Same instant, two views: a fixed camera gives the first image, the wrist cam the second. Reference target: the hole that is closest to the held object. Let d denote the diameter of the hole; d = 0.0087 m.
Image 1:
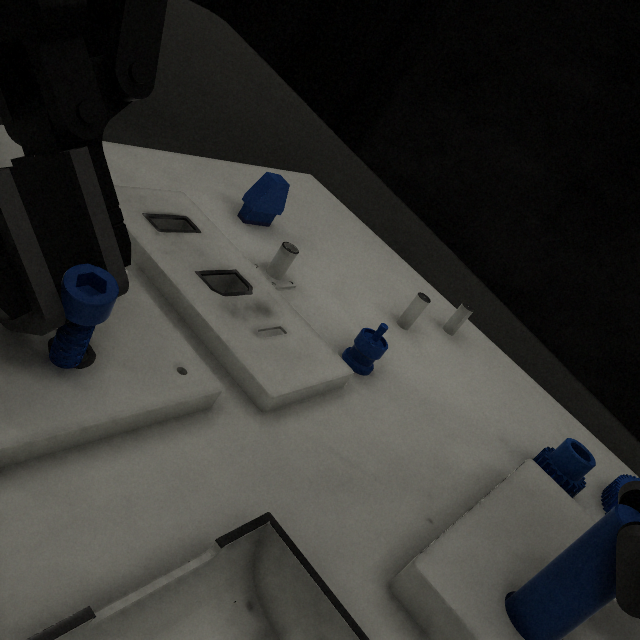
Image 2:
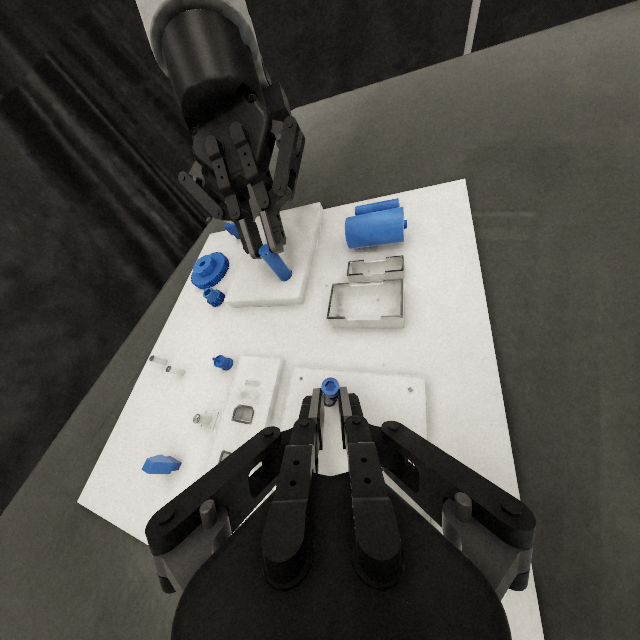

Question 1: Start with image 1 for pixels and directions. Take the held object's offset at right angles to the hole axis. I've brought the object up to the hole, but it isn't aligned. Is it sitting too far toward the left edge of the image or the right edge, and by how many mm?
The left edge, 0.9 mm
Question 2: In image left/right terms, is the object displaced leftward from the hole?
Yes
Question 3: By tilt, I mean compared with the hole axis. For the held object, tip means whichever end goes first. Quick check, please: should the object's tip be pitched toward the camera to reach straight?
Yes
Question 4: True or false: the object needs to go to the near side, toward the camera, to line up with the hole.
False
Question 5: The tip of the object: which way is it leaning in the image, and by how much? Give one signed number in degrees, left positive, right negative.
-2.9°
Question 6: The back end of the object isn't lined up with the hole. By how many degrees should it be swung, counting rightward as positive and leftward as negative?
+2.9°
